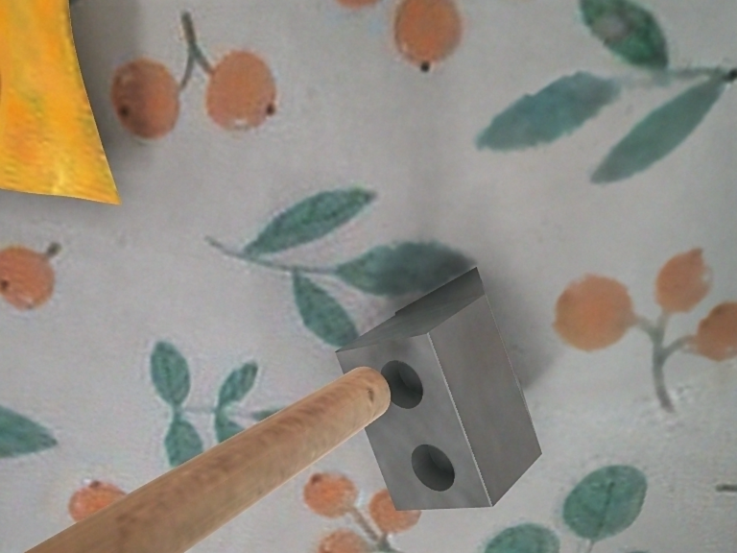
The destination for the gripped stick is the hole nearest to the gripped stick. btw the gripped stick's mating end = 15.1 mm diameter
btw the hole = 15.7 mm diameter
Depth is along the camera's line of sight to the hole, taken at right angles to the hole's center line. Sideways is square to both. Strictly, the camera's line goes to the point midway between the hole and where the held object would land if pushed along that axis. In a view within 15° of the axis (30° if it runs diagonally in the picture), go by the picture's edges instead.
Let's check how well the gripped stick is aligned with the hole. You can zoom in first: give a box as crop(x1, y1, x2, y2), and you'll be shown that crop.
crop(220, 270, 480, 530)
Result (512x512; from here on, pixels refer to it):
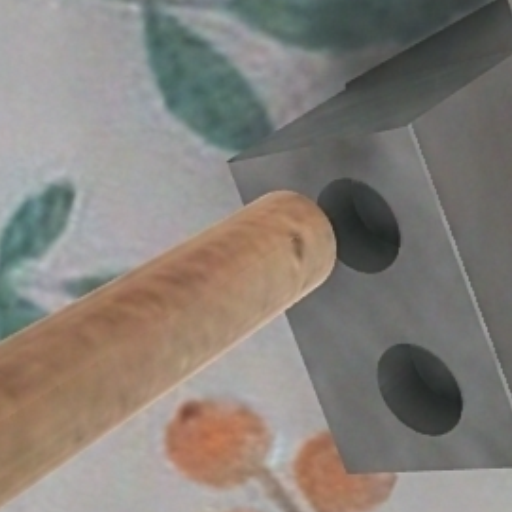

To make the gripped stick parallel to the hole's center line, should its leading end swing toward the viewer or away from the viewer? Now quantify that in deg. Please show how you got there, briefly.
If it were straight, the gripped stick would be seen about 45° from end-on
It's seen about 32° from end-on
Its tail end leans 45 - 32 = 13° toward the viewer, so its leading end points away from the viewer
So: 13° toward

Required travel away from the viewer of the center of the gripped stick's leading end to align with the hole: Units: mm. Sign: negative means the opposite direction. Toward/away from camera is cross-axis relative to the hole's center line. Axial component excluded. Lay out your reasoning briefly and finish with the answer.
Leading end at [292, 239], hole at [357, 226]
Gap along the axis ≈ 17.8 mm
Pushed straight in, it lands at [359, 192]
Its miss has a component of 21.7 px toward the viewer
Scale that way ≈ 4.85 px/mm
Offset = 21.7 / 4.85 = 4.5 mm
So: 4.5
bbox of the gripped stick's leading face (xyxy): [246, 189, 338, 289]
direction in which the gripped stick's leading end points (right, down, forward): [0.44, -0.17, 0.88]
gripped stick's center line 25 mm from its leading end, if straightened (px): [183, 315]
